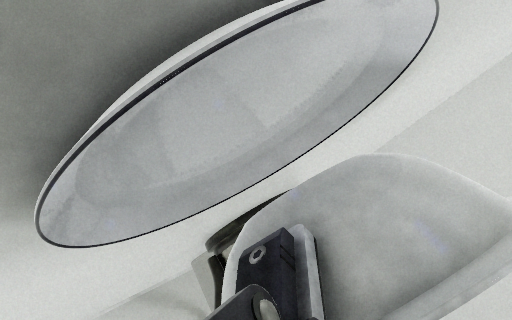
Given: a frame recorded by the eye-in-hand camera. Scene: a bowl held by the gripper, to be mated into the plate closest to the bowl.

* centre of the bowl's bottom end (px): [306, 192]
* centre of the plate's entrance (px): [252, 143]
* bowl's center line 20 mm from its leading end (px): [331, 233]
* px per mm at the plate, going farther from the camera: 0.6
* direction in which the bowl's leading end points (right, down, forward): [-0.49, -0.84, 0.24]
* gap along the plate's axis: 35 mm
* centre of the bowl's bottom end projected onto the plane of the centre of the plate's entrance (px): [265, 124]
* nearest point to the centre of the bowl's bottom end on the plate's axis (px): [290, 206]

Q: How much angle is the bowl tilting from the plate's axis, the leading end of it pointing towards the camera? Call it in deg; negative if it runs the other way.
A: -1

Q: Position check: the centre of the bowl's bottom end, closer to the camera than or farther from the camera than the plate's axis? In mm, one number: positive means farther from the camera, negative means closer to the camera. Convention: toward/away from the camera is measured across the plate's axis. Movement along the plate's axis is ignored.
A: -16

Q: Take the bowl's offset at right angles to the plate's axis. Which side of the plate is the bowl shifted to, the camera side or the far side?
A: The camera side, 16 mm.
